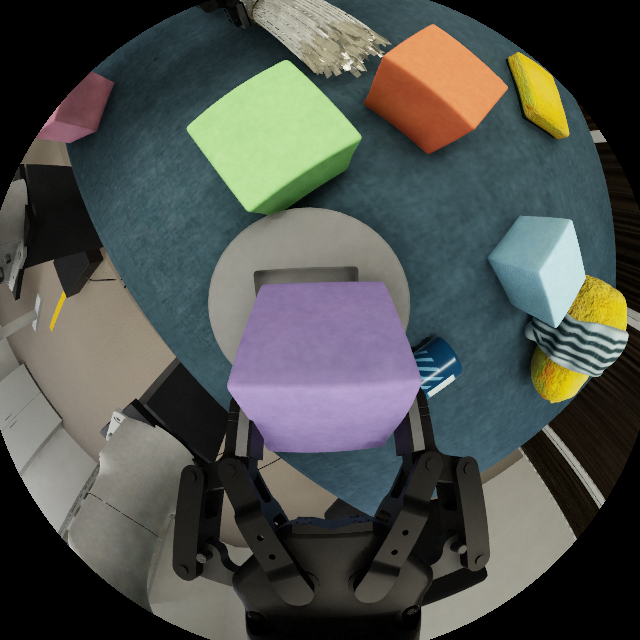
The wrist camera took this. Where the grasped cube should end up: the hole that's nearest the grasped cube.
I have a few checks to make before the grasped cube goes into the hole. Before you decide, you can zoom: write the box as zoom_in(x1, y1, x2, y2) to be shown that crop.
zoom_in(180, 230, 440, 490)
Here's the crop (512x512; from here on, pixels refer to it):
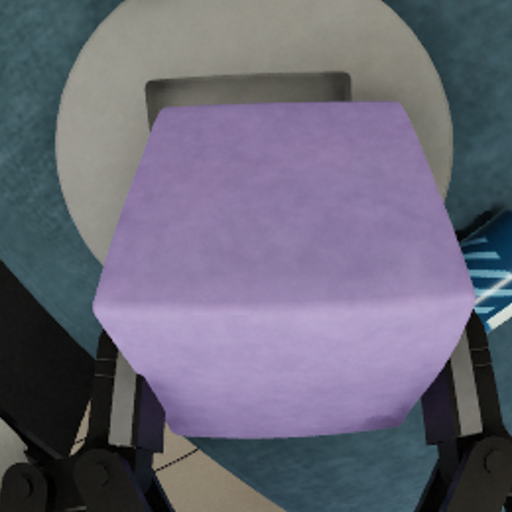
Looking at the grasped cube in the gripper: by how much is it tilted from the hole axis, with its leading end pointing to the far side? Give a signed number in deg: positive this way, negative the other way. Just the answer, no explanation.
-18
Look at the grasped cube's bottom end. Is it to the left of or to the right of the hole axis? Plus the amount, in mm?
right, 10.7 mm
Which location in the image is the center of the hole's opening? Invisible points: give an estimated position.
(251, 173)
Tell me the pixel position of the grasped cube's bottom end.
(282, 192)
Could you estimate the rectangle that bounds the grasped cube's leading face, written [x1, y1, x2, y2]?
[160, 98, 400, 261]
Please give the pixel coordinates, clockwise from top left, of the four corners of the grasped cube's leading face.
(160, 104), (400, 98), (374, 256), (193, 261)
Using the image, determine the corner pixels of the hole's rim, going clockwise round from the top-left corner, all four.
(143, 80), (351, 70), (347, 254), (168, 260)
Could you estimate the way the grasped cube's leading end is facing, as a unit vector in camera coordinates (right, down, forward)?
[-0.01, -0.64, 0.77]
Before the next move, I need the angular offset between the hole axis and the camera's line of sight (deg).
21°
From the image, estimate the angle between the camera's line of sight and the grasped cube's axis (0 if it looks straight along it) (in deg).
42°
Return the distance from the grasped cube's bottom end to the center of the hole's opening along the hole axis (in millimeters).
17.8 mm
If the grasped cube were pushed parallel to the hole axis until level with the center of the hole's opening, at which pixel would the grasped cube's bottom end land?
(281, 172)
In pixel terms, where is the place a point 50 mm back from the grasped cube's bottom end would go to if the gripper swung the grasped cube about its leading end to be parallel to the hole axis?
(289, 278)
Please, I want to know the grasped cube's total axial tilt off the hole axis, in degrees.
18°
